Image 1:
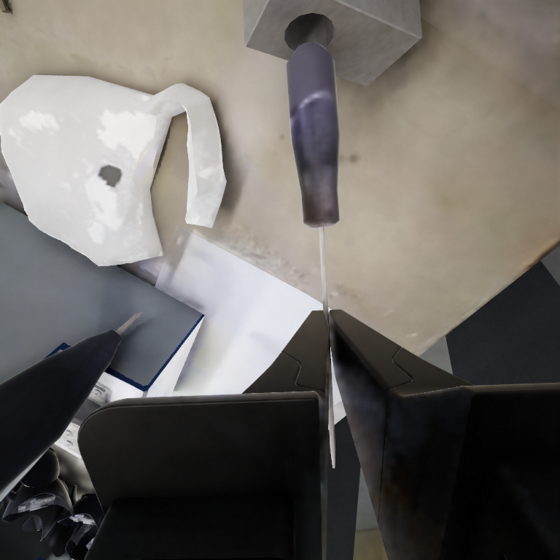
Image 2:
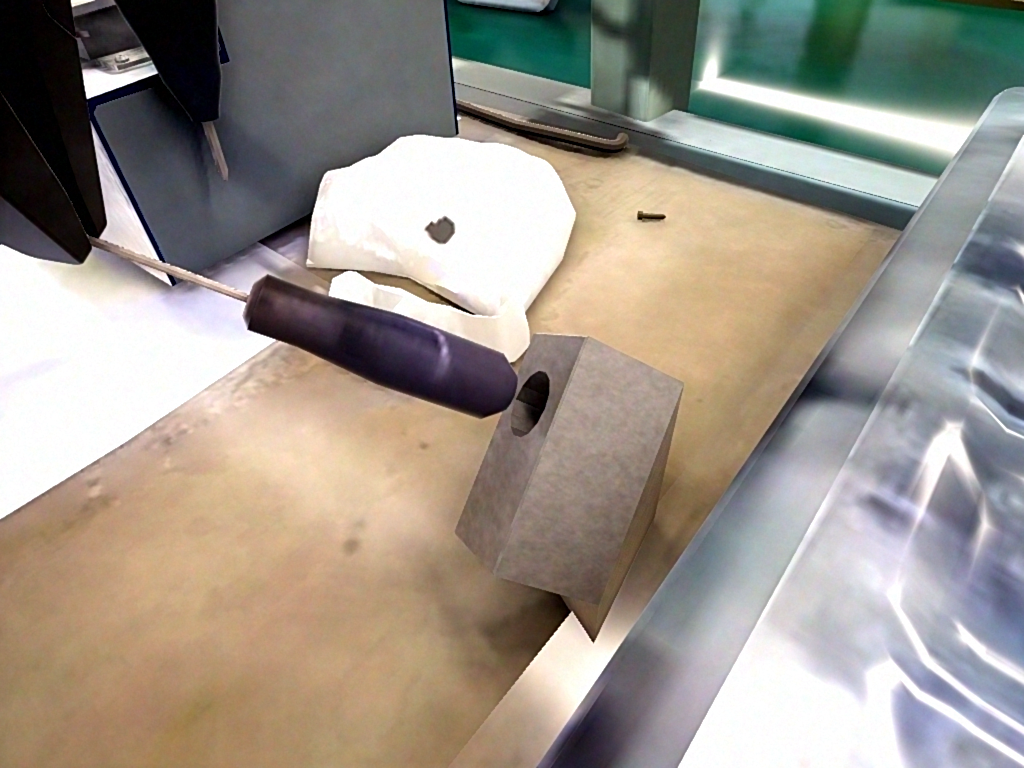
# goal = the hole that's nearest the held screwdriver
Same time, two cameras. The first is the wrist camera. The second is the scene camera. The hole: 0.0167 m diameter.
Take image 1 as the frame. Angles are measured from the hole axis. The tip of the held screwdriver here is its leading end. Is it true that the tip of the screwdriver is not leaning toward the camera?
No
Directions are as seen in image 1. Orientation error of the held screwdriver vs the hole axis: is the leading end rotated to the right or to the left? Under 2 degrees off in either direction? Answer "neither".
neither
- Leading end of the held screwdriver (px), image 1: (309, 52)
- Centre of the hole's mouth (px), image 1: (309, 34)
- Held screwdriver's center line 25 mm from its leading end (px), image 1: (314, 127)
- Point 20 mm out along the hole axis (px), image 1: (312, 93)
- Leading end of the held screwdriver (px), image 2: (507, 392)
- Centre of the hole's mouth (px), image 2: (529, 403)
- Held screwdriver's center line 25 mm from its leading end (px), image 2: (405, 355)
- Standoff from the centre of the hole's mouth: 6.2 mm
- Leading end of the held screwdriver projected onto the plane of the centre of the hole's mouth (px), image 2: (530, 401)
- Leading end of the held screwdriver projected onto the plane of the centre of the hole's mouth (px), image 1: (308, 34)
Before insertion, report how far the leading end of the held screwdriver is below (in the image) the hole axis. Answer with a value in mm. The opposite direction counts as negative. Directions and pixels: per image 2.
-0.5
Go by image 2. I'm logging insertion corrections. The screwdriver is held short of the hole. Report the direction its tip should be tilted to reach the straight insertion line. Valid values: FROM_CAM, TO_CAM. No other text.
FROM_CAM
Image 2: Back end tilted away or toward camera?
away
